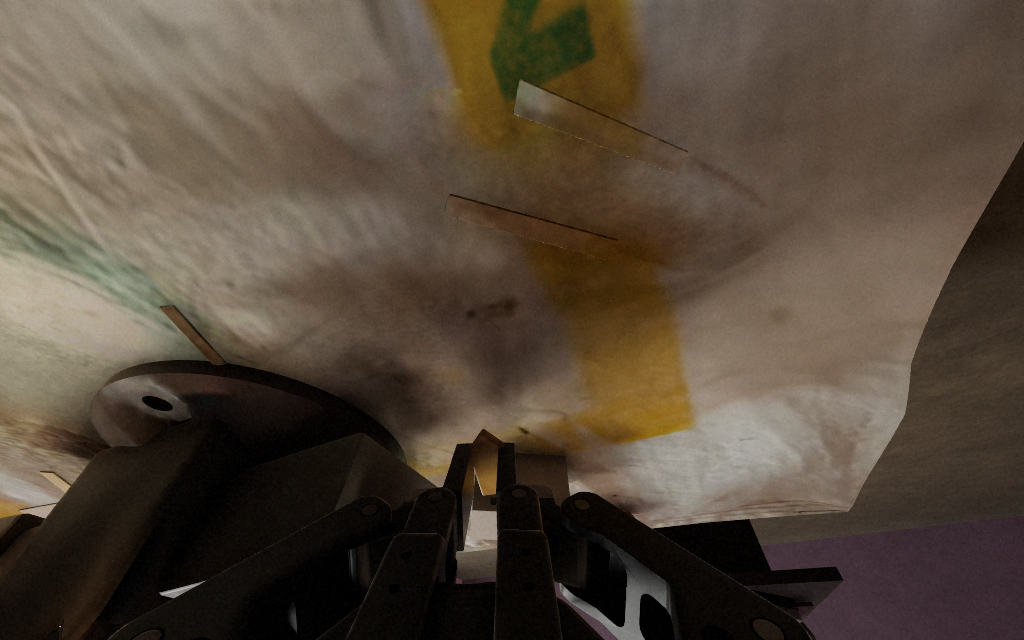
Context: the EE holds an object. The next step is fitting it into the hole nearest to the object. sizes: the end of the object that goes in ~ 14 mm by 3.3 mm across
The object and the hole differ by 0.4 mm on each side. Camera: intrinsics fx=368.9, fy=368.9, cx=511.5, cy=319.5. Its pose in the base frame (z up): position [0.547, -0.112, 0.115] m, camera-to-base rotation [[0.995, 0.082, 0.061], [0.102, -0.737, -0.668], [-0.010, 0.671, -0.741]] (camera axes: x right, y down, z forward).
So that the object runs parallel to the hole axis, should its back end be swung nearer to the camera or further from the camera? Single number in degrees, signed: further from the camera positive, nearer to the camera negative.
8
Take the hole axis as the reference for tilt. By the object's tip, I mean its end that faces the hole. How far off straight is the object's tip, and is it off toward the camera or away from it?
8°, away from the camera
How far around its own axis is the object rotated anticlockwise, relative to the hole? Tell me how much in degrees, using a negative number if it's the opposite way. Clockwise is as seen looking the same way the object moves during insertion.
7
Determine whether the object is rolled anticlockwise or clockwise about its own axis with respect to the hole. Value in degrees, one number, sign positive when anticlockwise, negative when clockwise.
7
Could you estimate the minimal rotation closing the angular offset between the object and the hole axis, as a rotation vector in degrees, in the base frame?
[-7, 0, -7]
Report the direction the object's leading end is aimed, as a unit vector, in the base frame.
[0.12, -0.98, -0.12]
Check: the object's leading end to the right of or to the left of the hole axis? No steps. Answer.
Left
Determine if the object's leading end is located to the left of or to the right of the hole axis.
Left
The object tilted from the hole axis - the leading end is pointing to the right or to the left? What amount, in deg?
6° right
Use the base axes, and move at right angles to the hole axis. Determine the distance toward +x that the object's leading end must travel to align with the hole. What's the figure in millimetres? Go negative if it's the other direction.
5.9
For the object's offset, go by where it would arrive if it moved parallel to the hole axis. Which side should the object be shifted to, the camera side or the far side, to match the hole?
The far side, 1.2 mm.
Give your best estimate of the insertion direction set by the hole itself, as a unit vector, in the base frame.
[0.00, -1.00, 0.00]
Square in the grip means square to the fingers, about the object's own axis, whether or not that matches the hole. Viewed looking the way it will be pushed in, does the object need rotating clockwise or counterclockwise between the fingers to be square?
clockwise
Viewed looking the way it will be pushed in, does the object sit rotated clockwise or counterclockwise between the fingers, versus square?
counterclockwise
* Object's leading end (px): (494, 491)
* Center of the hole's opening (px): (503, 501)
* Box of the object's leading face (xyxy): [481, 486, 507, 496]
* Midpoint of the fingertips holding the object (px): (486, 465)
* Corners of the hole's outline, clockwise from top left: (490, 497), (516, 498), (516, 506), (489, 504)
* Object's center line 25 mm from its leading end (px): (491, 475)
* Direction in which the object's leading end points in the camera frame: [0.02, 0.65, 0.76]
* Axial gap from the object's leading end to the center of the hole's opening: 13.4 mm
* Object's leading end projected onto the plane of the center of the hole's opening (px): (492, 501)
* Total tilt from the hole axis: 10°
